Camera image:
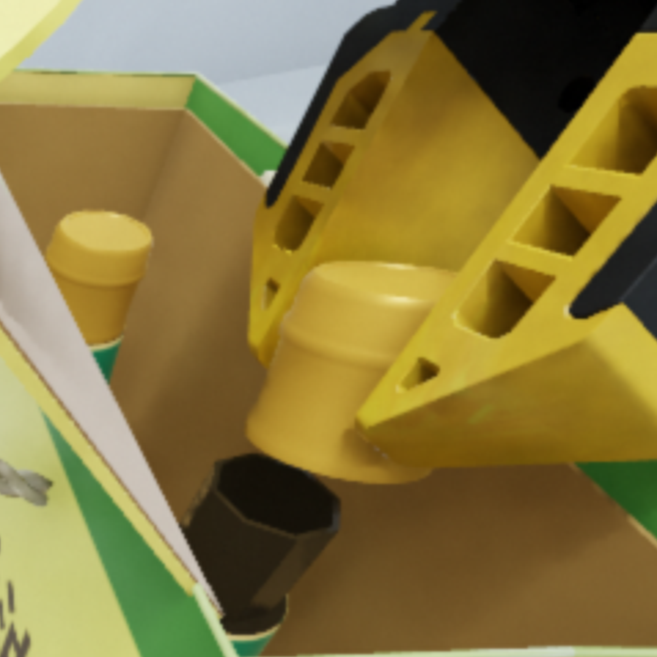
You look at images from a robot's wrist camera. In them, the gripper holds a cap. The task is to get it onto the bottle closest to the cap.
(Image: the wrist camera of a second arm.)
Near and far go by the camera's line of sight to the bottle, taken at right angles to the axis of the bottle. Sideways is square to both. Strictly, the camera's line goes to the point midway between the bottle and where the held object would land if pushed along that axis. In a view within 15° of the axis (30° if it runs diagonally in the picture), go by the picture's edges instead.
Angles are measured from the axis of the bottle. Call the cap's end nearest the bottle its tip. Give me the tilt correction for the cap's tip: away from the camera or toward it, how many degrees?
Away from the camera, 10°
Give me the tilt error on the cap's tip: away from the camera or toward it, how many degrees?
Toward the camera, 10°
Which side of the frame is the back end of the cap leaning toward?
Left
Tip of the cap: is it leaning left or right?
Right.
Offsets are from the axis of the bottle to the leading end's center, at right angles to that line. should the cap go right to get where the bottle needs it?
no
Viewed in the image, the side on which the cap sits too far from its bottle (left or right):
Right
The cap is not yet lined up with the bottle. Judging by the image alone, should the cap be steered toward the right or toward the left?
Toward the left
